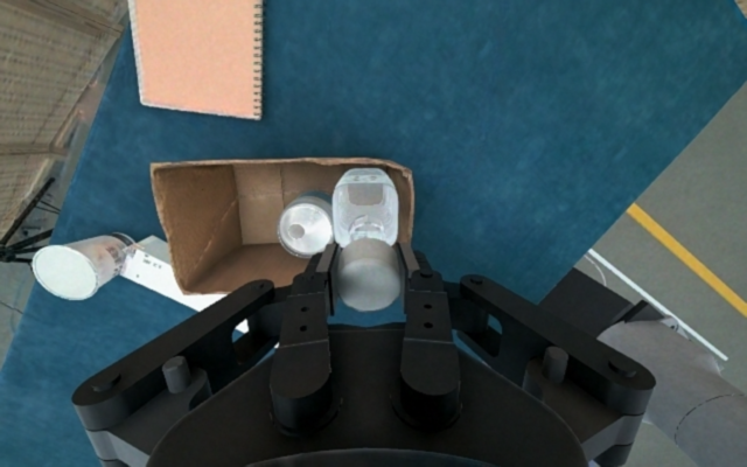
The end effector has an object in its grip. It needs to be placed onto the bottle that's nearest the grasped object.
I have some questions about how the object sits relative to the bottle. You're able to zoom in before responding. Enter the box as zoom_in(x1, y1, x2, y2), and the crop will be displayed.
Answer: zoom_in(300, 170, 420, 290)
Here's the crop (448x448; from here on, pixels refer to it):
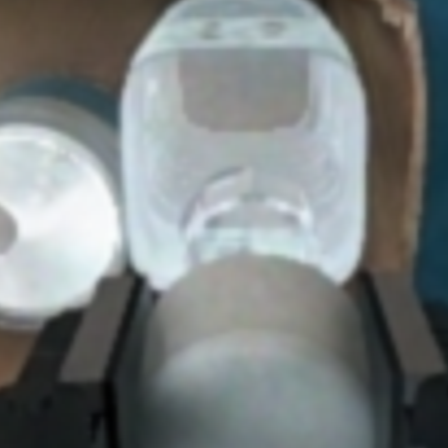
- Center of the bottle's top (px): (253, 261)
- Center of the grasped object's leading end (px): (255, 351)
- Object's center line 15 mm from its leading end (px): (255, 415)
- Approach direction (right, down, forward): [-0.02, -0.31, 0.95]
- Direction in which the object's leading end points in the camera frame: [-0.01, -0.46, 0.89]
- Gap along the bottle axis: 45.5 mm
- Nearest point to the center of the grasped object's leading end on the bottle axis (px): (255, 366)
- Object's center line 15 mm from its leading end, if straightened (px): (256, 399)
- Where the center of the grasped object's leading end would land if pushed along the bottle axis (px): (253, 248)
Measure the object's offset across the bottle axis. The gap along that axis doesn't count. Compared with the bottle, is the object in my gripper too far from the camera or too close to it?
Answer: It's too close to the camera.
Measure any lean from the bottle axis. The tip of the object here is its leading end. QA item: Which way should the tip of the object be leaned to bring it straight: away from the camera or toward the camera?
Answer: The tip should be leaned 9° away from the camera.
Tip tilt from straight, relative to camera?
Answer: 9° toward the camera.
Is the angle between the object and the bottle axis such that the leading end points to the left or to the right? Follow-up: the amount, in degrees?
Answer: 1° right
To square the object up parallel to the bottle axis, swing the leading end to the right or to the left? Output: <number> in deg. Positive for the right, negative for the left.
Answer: -1
